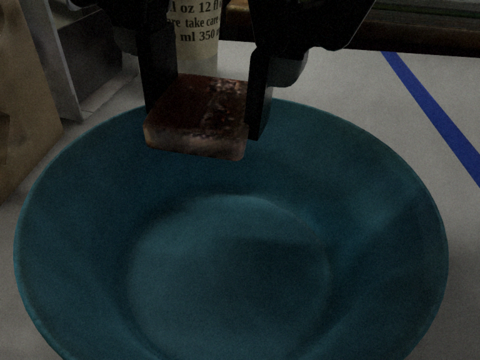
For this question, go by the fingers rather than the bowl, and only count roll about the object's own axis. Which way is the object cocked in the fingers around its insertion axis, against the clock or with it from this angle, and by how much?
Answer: Against the clock, 9°
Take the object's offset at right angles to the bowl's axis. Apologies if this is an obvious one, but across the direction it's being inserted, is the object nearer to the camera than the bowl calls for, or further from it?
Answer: further
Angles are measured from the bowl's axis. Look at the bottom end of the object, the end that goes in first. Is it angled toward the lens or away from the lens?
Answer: away
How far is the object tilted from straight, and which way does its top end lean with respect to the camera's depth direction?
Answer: 3 degrees, top end toward the camera
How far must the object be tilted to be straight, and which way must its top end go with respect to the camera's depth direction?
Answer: 3 degrees, top end away from the camera
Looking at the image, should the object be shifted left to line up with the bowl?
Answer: No
